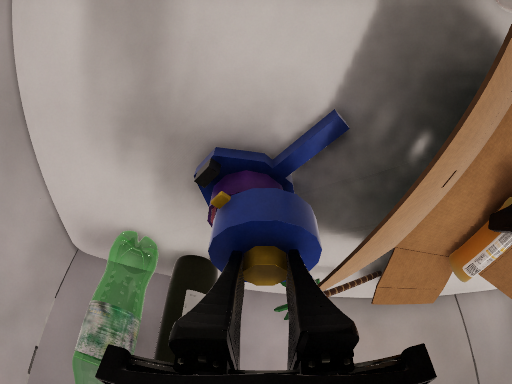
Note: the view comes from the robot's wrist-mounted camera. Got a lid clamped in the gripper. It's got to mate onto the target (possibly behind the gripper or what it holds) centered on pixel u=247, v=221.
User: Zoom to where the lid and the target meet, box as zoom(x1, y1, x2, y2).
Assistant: zoom(180, 150, 370, 340)
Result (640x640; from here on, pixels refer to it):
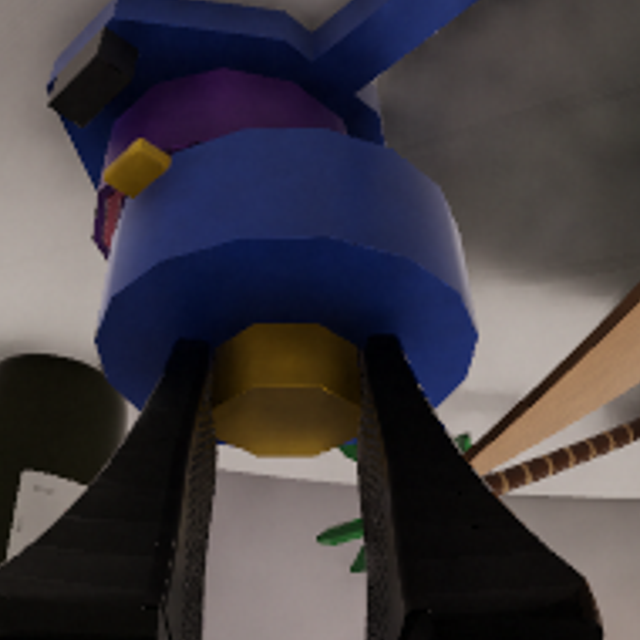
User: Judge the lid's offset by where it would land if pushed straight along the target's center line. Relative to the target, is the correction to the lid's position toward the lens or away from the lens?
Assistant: Away from the lens
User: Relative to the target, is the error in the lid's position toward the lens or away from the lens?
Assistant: Toward the lens
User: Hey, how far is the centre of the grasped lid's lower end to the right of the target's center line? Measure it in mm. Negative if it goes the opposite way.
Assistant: 13
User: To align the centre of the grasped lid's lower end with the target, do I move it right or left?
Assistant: Left
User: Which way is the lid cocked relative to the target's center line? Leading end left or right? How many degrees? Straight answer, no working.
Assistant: Left, 0.3°
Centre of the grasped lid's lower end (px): (286,257)
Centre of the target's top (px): (225,240)
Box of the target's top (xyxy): [92, 141, 361, 318]
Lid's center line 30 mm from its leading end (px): (286,380)
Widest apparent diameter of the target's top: 269 px
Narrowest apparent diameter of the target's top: 176 px
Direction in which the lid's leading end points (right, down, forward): [0.02, -0.66, 0.75]
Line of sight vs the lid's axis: 49.0°
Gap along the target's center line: 15 mm
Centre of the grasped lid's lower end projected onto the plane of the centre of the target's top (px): (286,203)
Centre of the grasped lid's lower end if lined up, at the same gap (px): (222,293)
